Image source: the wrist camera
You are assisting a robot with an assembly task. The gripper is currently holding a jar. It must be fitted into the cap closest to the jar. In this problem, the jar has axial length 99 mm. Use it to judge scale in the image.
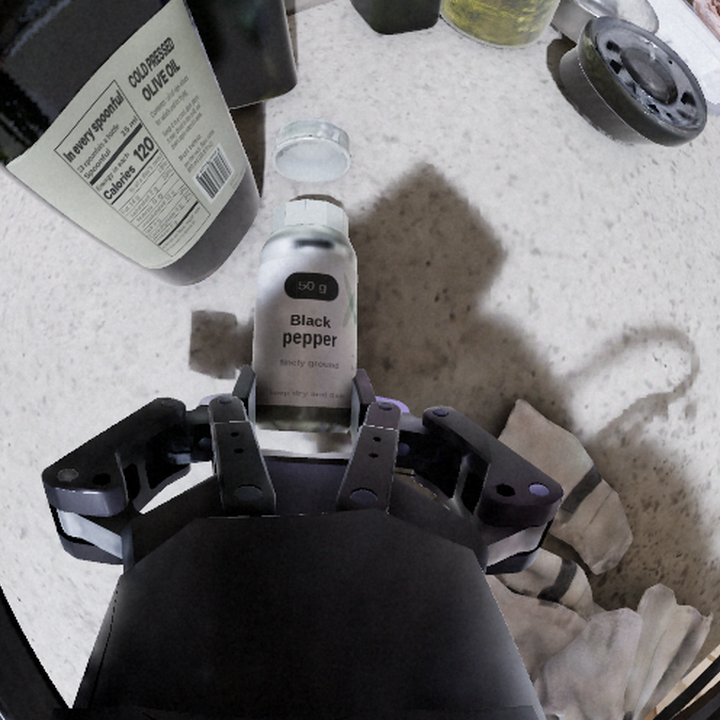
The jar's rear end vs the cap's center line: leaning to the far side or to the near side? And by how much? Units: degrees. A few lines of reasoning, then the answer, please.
If it were straight, the jar would be seen about 63° from end-on
It's seen about 62° from end-on
Its rear end leans 63 - 62 = 1° to the near side, so its leading end points to the far side
Answer: 1 deg to the near side

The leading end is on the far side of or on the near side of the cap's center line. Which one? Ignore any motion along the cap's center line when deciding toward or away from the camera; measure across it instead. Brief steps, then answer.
Leading end at (309, 218), cap at (311, 162)
Gap along the axis ≈ 36.6 mm
Pushed straight in, it lands at (311, 157)
Its miss has a component of 4.9 px to the near side
Scale that way ≈ 1.09 px/mm
Offset = 4.9 / 1.09 = 4.5 mm
Answer: near side
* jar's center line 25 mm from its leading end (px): (308, 266)
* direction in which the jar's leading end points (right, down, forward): [0.05, -0.96, 0.26]
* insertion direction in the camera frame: [0.05, -0.97, 0.25]
